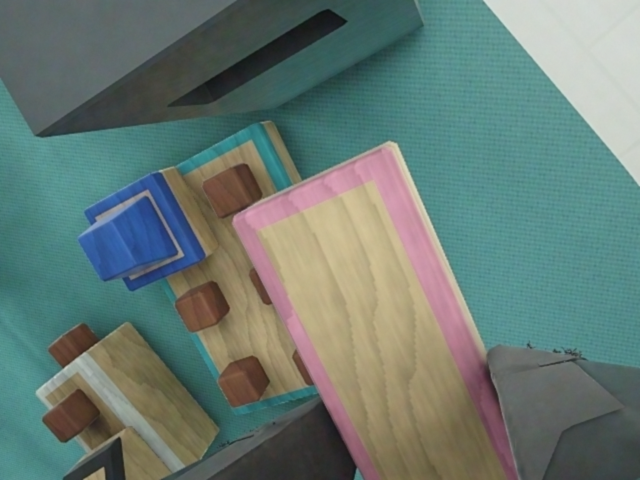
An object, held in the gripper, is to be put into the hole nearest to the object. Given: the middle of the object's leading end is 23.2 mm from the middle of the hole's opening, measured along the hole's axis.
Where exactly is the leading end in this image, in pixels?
(313, 177)

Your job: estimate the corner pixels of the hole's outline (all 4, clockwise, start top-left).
(163, 107), (326, 7), (349, 22), (210, 103)

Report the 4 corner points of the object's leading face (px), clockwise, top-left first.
(227, 219), (258, 200), (395, 137), (386, 146)

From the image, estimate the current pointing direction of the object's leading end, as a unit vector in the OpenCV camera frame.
[-0.43, -0.89, -0.17]

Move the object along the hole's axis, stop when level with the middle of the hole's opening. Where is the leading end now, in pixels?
(255, 59)

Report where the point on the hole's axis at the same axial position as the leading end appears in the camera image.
(313, 176)

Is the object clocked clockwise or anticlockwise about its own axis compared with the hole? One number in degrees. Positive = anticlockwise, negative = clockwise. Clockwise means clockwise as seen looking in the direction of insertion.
-1

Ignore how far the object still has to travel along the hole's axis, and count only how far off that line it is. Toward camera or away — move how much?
4.0 mm away from the camera.

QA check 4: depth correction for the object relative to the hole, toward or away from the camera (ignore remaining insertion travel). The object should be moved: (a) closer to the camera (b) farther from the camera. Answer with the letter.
b

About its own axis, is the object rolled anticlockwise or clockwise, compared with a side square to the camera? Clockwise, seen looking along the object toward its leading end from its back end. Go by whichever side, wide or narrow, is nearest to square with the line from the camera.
Anticlockwise

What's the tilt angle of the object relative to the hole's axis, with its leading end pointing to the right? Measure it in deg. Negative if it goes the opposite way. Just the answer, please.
1

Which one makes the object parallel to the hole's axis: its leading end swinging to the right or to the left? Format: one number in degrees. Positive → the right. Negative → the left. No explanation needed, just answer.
-1

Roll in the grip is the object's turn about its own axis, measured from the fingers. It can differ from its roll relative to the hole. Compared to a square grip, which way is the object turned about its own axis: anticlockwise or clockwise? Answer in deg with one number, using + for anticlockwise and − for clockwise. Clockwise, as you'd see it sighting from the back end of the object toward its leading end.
-1
